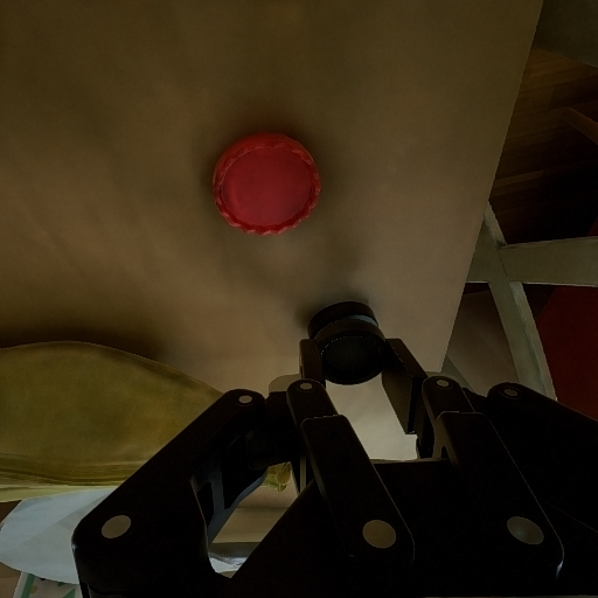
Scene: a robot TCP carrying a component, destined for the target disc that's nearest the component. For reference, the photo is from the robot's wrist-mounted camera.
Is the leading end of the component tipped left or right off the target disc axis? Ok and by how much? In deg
Right, 6°
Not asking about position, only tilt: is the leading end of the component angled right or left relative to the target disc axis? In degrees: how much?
Right, 6°
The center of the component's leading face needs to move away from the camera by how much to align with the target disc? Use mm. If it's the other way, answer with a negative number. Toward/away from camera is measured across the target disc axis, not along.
+3.2
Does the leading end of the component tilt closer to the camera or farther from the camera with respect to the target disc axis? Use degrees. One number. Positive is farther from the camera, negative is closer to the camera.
+15
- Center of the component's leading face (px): (348, 347)
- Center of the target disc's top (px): (344, 337)
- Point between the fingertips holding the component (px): (348, 359)
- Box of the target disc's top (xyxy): [310, 313, 379, 357]
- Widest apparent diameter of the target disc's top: 71 px
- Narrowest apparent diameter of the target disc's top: 40 px
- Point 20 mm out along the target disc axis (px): (357, 375)
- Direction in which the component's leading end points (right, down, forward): [-0.01, -0.58, 0.82]
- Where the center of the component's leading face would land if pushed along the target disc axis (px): (344, 332)
